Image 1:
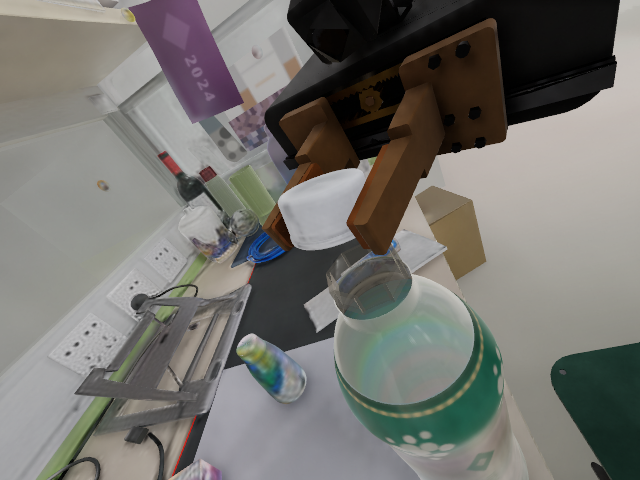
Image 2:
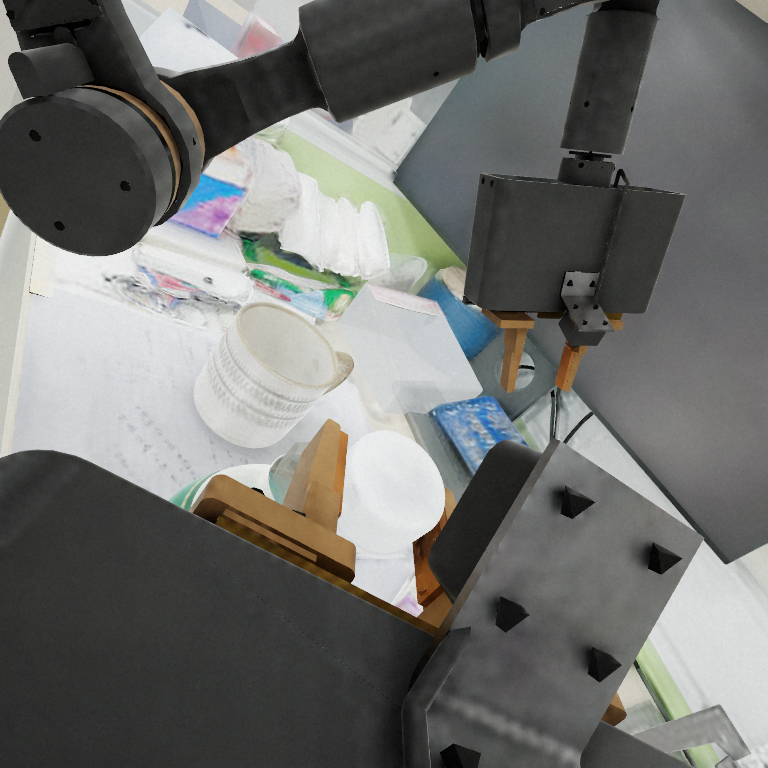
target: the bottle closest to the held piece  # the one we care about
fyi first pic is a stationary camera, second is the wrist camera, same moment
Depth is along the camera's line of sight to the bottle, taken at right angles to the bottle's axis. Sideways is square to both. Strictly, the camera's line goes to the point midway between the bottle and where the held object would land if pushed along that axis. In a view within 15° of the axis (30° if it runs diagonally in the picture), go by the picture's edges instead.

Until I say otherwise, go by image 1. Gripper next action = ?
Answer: Tilt the held piece's back end 10° to the left and 6° toward the viewer, pivoting on its leading end. Shift the held piece 1.4 mm to the right and 15.3 mm toward the viewer. Then guide it straight on.
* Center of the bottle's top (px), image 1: (361, 266)
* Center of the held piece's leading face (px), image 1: (333, 227)
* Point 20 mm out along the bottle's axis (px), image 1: (332, 216)
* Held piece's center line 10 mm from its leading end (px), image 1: (324, 201)
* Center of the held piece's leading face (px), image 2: (369, 503)
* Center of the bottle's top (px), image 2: (323, 474)
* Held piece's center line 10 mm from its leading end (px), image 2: (389, 488)
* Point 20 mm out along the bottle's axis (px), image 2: (363, 434)
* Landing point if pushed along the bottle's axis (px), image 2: (351, 519)
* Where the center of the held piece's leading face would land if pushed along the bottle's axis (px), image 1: (344, 245)
